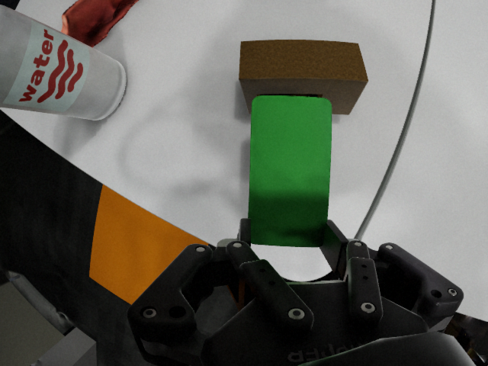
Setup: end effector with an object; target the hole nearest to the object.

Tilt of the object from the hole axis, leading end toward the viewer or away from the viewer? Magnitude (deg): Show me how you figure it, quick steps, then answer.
If it were straight, the object would be seen about 59° from end-on
It's seen about 75° from end-on
Its rear end leans 75 - 59 = 16° away from the viewer, so its leading end points toward the viewer
Answer: 16 degrees toward
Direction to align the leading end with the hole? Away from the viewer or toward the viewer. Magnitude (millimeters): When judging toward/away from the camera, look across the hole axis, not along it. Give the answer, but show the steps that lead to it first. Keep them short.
Leading end at (291, 99), hole at (289, 100)
Gap along the axis ≈ 19.4 mm
Pushed straight in, it lands at (290, 77)
Its miss has a component of 22.5 px toward the viewer
Scale that way ≈ 0.66 px/mm
Offset = 22.5 / 0.66 = 34.1 mm
Answer: 34.1 mm away
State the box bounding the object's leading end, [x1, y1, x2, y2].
[255, 95, 328, 104]
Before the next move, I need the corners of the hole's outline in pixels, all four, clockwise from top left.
(256, 94), (322, 94), (318, 107), (258, 107)
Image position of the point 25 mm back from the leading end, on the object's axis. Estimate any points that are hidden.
(291, 133)
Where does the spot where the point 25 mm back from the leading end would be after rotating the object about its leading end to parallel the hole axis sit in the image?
(293, 131)
